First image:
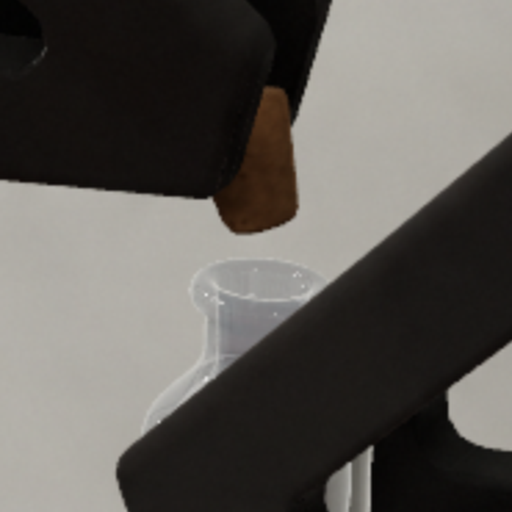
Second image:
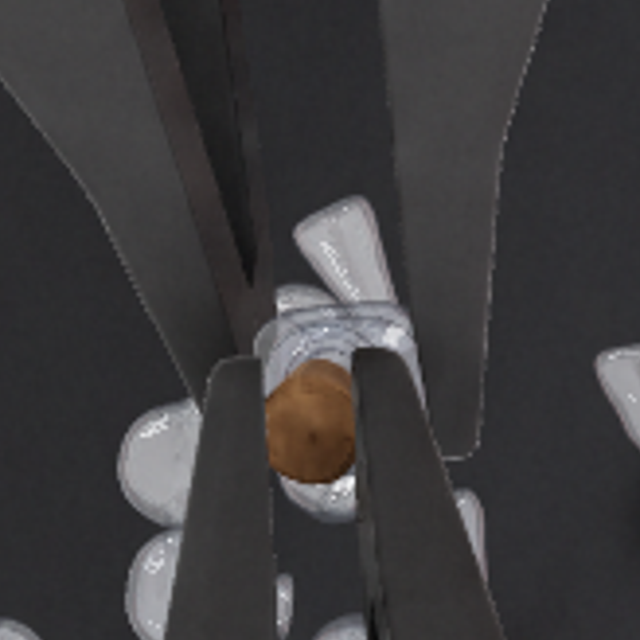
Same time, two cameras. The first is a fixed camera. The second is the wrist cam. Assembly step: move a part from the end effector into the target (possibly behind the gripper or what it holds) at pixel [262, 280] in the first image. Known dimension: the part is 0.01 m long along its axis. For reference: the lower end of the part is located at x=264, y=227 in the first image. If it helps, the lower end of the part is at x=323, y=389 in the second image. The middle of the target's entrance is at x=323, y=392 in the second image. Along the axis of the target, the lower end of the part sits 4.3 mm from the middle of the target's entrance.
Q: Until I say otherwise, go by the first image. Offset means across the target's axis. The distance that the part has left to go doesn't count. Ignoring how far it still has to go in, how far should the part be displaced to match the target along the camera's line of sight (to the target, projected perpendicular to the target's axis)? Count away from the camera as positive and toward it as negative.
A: +0.6 mm
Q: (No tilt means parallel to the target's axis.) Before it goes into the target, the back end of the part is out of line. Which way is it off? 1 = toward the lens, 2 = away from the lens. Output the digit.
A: 2
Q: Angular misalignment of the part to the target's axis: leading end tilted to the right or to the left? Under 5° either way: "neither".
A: Right
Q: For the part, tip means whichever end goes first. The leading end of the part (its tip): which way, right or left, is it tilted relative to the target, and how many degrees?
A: Right, 18°
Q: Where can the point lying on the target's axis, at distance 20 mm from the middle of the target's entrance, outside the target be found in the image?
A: x=276, y=19
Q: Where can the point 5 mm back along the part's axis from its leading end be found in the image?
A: x=246, y=161
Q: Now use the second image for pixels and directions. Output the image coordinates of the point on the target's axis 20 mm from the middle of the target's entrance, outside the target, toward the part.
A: x=283, y=392
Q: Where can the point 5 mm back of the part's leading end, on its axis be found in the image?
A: x=315, y=413
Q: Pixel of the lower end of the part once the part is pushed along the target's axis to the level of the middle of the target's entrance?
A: x=331, y=389
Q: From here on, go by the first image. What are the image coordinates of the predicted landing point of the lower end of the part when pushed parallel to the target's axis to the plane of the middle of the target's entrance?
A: x=261, y=283
